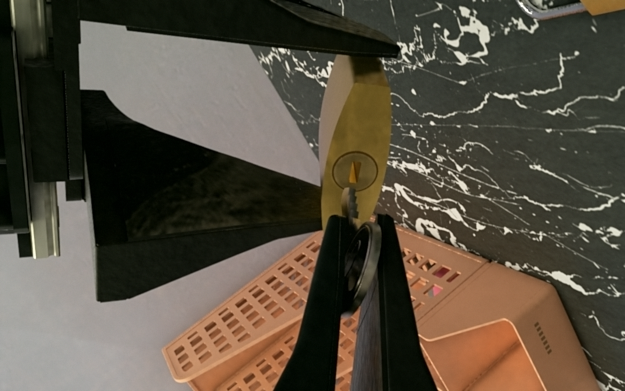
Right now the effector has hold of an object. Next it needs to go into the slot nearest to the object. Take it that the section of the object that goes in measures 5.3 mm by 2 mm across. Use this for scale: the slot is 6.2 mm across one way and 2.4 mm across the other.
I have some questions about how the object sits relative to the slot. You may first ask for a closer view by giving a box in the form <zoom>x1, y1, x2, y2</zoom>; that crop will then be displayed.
<zoom>280, 120, 430, 270</zoom>
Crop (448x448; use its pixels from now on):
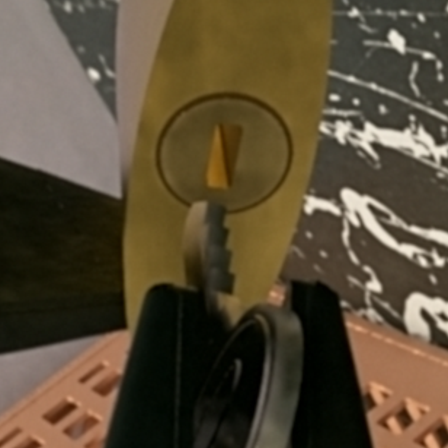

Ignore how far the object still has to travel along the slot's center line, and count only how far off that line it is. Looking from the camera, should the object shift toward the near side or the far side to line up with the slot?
Far side

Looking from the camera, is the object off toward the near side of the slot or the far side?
Near side

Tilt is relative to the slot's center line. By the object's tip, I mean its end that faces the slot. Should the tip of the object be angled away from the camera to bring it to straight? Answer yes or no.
no

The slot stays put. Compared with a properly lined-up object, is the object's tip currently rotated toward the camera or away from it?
The tip is rotated 3° away from the camera.

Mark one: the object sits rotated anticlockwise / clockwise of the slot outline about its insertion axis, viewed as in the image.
clockwise

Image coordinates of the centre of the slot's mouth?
(224, 155)

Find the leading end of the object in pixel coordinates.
(199, 214)

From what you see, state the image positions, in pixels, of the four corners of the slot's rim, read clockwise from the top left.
(216, 121), (244, 124), (232, 189), (205, 186)

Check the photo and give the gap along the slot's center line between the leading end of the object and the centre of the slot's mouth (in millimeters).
10.4 mm

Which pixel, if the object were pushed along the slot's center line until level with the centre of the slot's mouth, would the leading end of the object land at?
(191, 153)
